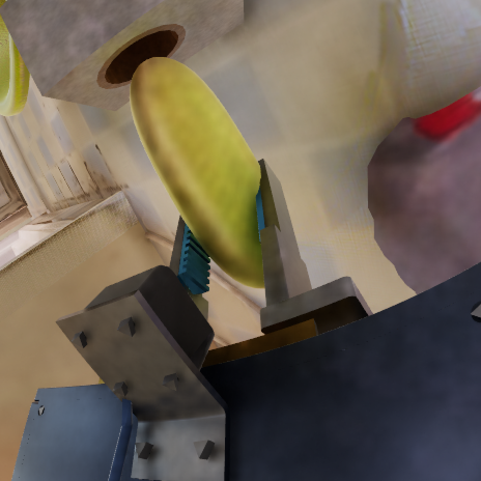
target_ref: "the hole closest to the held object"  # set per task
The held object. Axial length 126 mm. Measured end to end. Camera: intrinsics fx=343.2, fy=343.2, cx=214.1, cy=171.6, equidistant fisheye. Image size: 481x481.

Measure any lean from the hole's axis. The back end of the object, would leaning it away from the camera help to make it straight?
Yes

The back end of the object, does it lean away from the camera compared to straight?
No

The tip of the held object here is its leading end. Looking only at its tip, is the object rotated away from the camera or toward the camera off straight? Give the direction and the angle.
Away from the camera, 5°

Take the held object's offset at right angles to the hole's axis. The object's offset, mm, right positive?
1 mm

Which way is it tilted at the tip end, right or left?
right
